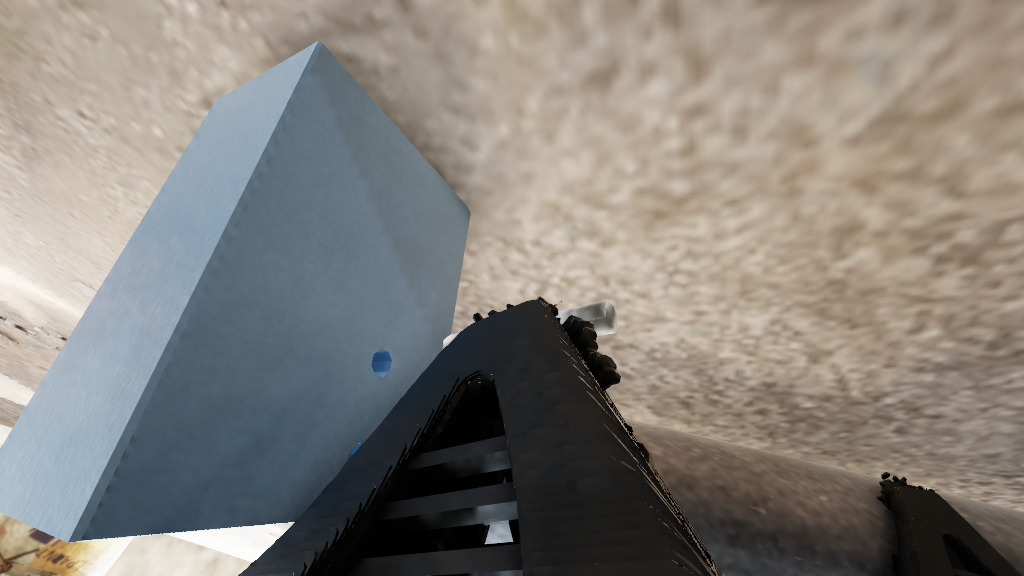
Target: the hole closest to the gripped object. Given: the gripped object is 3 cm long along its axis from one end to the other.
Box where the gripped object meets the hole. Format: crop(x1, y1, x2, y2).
crop(340, 270, 500, 430)
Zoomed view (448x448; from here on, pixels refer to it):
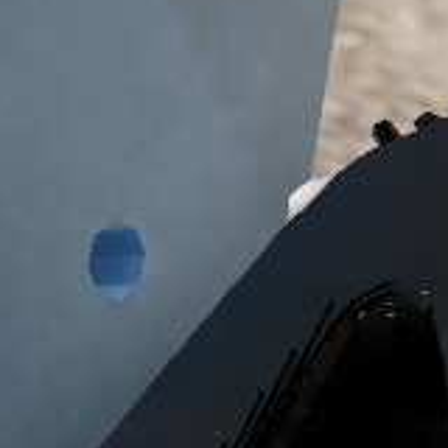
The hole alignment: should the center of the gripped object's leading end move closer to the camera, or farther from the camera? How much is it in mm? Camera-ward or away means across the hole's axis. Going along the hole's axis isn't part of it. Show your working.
Leading end at [308, 219], hole at [117, 260]
Gap along the axis ≈ 16.8 mm
Pushed straight in, it lands at [110, 230]
Its miss has a component of 7.2 px closer to the camera
Scale that way ≈ 10.68 px/mm
Offset = 7.2 / 10.68 = 0.7 mm
Final answer: 0.7 mm farther
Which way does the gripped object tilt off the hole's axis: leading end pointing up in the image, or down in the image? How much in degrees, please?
6 deg down
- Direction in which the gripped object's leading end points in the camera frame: [-0.84, 0.23, 0.49]
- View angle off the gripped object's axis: 49 deg
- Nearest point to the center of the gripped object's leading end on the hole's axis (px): [315, 252]
